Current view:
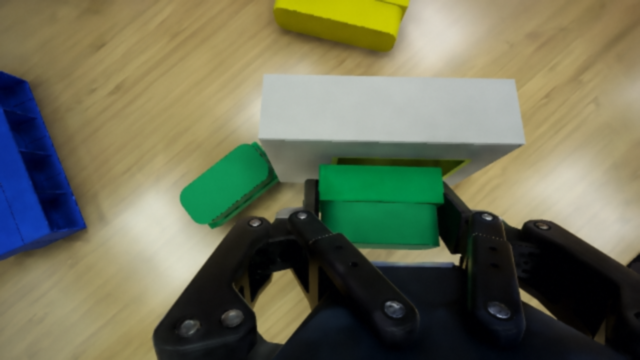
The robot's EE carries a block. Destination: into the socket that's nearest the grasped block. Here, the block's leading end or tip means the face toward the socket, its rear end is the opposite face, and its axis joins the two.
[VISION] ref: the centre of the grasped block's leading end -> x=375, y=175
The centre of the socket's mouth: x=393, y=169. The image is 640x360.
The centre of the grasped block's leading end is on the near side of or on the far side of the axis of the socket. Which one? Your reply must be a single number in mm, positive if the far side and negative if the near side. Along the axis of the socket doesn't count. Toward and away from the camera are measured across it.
-8
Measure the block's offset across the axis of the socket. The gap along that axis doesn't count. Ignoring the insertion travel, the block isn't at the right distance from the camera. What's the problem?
It's too close to the camera.
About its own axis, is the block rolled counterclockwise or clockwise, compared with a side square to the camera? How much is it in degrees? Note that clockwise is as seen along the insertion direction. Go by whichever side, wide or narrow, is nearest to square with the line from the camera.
clockwise, 11 degrees
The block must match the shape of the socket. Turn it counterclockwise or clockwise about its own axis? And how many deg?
0 degrees
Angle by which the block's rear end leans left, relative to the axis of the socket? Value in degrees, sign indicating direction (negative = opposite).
0
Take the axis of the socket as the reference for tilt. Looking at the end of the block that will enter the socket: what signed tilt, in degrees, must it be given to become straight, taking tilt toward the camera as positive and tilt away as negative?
2°
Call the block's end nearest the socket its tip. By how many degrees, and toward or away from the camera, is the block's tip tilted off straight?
2 degrees, away from the camera.
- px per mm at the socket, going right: 1.8
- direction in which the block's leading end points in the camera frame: [0.03, -0.95, 0.31]
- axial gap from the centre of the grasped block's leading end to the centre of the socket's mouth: 6 mm
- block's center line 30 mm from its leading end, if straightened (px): x=376, y=229
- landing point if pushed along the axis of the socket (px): x=374, y=166
